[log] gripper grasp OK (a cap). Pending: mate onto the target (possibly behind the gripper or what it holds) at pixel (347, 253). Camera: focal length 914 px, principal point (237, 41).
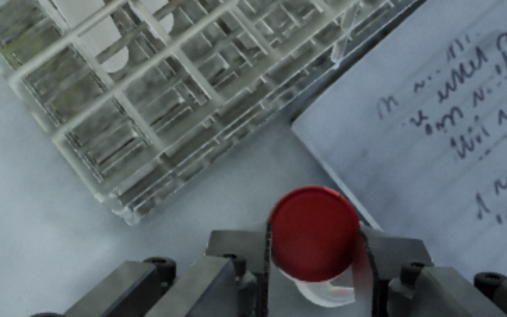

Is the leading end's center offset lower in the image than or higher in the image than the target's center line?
higher

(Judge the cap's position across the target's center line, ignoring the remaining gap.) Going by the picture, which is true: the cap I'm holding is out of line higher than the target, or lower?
higher

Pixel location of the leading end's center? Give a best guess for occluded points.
(311, 237)

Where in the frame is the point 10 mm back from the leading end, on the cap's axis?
(312, 233)

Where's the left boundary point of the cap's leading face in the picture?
(265, 238)

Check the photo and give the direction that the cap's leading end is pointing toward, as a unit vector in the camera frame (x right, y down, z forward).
[0.05, 0.30, 0.95]

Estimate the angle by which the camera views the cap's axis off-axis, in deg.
6°

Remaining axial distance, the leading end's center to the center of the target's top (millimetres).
Unclear when looking along the axis: probably 0 to 16 mm. A look from the side would help.

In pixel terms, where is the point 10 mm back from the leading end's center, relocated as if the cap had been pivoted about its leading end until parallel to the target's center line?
(314, 233)

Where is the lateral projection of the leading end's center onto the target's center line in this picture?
(349, 251)

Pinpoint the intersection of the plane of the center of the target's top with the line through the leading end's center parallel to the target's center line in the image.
(310, 239)
